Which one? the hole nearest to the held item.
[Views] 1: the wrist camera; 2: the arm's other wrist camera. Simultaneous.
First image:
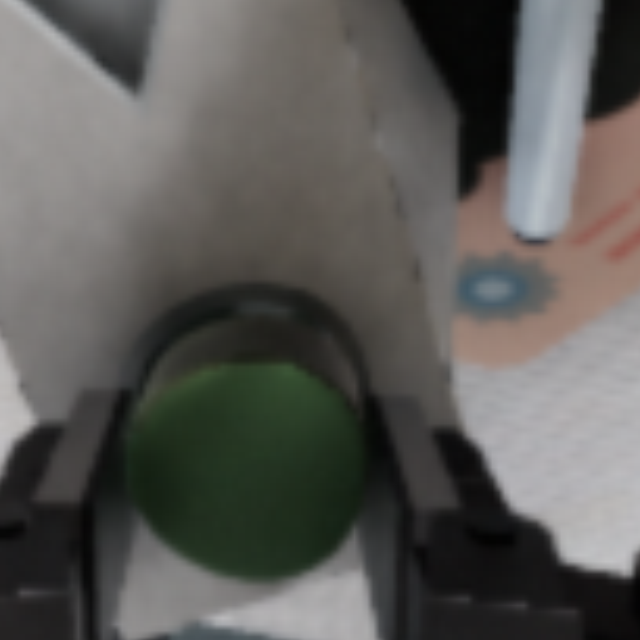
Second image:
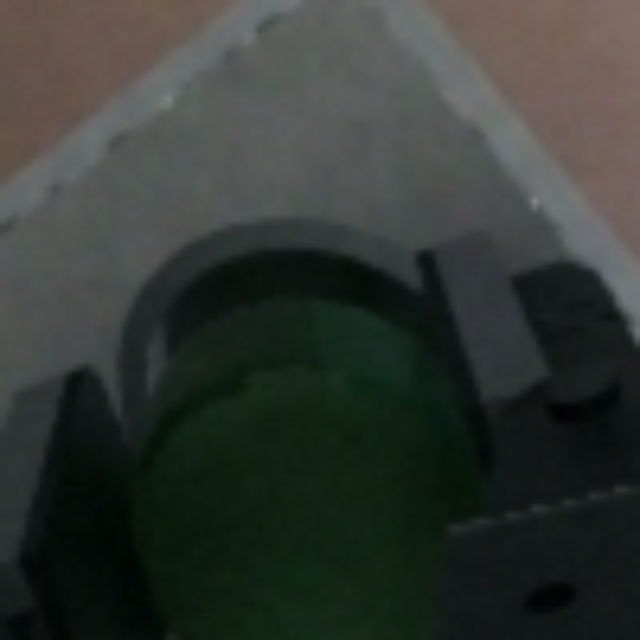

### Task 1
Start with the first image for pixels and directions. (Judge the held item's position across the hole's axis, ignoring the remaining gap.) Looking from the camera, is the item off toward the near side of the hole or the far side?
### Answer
Near side

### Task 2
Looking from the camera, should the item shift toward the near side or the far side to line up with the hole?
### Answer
Far side

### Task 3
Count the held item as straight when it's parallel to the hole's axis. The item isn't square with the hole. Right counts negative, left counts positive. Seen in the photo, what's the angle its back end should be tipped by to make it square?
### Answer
-6°

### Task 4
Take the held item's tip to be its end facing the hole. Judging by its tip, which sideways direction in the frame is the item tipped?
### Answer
Right
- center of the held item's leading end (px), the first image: (253, 414)
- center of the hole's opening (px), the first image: (246, 406)
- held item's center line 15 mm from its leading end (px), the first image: (253, 462)
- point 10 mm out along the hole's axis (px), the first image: (252, 433)
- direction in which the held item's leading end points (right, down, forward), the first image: [0.01, -0.26, 0.96]
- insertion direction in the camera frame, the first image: [-0.08, -0.25, 0.97]
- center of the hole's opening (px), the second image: (304, 398)
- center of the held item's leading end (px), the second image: (302, 450)
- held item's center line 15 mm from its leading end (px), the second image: (306, 523)
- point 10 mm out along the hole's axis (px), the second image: (298, 446)
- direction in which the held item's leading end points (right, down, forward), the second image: [0.05, -0.18, 0.98]
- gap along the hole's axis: 0.7 cm
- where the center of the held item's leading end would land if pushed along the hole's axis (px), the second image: (306, 415)
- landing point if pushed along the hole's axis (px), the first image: (249, 394)
